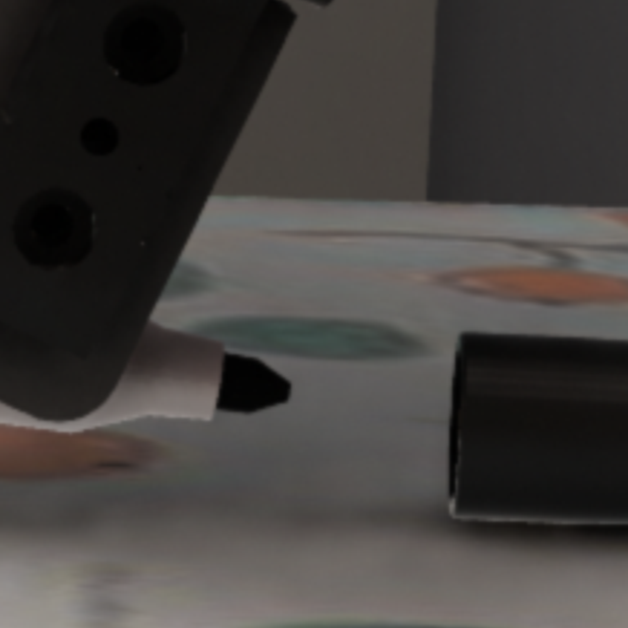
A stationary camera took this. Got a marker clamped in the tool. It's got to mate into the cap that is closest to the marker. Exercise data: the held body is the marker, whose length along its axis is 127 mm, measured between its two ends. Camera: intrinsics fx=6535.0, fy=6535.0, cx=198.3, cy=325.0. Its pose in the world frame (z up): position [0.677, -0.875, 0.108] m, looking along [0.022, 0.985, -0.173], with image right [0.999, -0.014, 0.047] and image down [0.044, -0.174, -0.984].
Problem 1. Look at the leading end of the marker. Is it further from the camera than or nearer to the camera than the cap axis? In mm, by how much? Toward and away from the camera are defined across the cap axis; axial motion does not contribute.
Unclear from this view: somewhere between 10 mm nearer and 6 mm further. I'd look again from closer, or from another side.

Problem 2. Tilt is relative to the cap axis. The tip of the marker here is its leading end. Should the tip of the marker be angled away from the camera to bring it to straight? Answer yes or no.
no

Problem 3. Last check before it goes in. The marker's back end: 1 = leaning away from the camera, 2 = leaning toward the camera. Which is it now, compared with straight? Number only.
2

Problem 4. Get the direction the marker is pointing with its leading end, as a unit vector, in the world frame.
[0.99, 0.07, -0.13]

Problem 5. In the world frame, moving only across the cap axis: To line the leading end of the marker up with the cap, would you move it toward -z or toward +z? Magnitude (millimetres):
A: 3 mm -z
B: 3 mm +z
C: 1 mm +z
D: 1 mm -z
A

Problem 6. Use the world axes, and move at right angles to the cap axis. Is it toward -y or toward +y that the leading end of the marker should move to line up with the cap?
+y

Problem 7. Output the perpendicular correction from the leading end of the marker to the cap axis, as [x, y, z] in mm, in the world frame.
[0.0, 2.1, -2.5]

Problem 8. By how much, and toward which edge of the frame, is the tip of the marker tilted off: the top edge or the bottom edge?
7° toward the bottom edge

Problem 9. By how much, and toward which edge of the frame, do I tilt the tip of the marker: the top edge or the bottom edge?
7° toward the top edge

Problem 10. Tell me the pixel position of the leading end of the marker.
(289, 392)

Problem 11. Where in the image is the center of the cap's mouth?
(455, 425)

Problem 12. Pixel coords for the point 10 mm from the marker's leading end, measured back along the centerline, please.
(167, 372)

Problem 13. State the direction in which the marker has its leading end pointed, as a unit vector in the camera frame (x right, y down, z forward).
[0.98, 0.16, 0.11]

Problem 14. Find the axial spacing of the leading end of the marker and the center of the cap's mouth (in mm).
14 mm

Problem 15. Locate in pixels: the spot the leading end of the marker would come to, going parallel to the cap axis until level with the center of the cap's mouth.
(458, 399)

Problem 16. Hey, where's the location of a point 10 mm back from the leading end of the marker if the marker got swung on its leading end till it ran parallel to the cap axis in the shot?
(165, 386)
